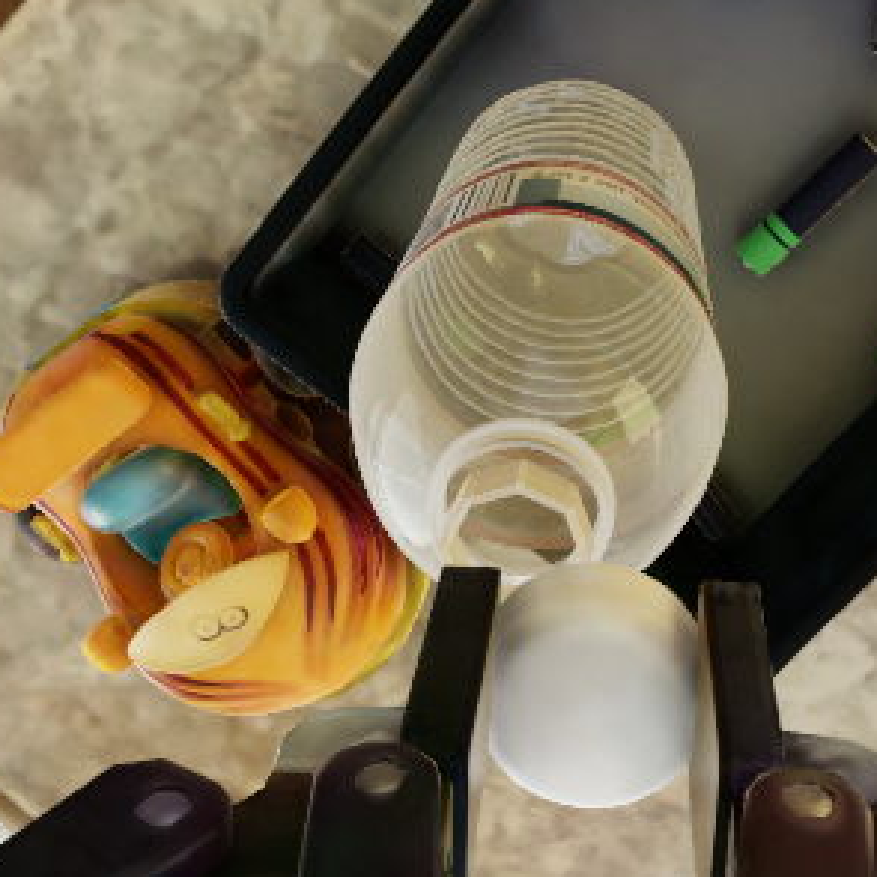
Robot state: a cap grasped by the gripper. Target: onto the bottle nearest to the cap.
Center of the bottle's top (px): [514, 553]
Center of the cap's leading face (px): [593, 662]
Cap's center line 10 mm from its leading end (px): [591, 710]
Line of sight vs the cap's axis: 31.1°
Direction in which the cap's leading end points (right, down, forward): [0.03, -0.25, 0.97]
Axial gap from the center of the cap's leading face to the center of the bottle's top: 30.9 mm
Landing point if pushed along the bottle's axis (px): [599, 537]
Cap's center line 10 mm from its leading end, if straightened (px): [590, 712]
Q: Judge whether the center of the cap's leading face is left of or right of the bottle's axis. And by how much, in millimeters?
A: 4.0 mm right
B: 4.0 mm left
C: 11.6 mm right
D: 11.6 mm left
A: C
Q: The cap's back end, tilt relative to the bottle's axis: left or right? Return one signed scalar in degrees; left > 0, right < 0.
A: -0.4
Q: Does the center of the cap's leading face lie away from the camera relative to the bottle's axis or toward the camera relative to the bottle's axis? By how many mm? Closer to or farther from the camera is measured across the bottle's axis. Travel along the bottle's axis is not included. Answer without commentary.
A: Toward, 4.0 mm
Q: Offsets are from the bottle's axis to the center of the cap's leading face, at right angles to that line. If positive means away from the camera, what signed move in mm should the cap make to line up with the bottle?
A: +4.0 mm
